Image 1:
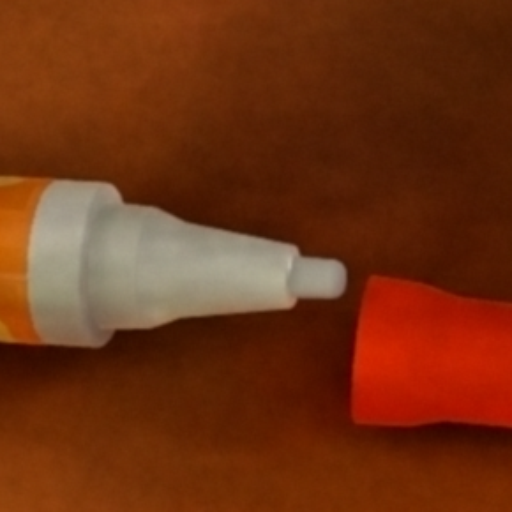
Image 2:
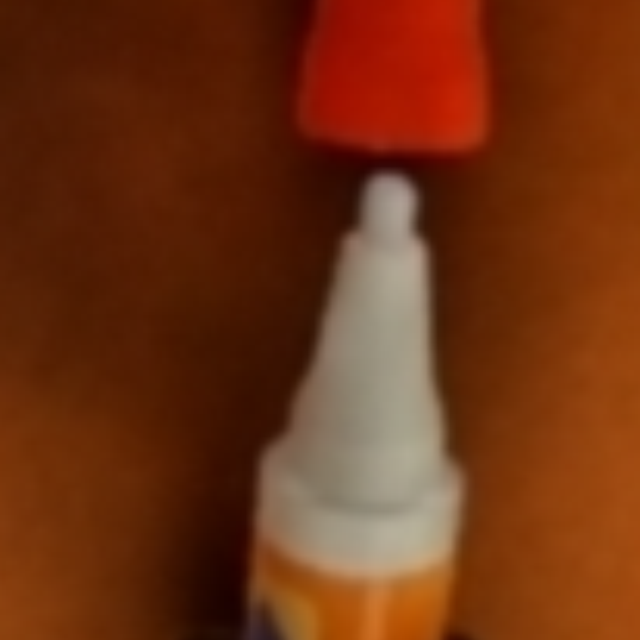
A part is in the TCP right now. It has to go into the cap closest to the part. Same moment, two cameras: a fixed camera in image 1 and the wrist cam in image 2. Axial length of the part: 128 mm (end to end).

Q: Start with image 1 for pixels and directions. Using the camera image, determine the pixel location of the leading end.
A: (344, 279)
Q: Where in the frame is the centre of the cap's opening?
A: (363, 349)
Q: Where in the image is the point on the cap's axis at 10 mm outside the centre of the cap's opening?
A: (263, 338)
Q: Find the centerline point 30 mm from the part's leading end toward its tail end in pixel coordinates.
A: (44, 261)
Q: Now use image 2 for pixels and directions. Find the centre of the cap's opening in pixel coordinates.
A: (391, 130)
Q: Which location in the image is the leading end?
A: (390, 179)
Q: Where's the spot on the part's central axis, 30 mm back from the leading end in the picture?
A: (355, 536)
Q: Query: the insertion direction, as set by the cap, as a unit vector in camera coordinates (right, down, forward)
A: [0.00, -0.89, -0.46]
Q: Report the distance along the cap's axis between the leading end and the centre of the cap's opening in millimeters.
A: 1.7 mm
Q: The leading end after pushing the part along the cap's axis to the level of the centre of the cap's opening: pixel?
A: (391, 156)
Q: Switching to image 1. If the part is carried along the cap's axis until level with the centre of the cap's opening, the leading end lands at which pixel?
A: (362, 281)
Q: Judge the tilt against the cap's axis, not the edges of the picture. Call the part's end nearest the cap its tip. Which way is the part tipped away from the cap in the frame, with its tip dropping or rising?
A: rising
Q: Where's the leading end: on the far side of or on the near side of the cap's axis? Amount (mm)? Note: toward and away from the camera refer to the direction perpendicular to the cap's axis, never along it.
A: Near side, 7.1 mm
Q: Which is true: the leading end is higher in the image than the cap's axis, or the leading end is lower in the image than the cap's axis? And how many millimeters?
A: Higher, 6.5 mm
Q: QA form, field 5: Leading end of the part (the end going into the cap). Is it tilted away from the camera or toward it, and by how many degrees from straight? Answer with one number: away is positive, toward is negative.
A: -5°
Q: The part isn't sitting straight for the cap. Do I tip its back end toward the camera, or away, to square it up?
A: Toward
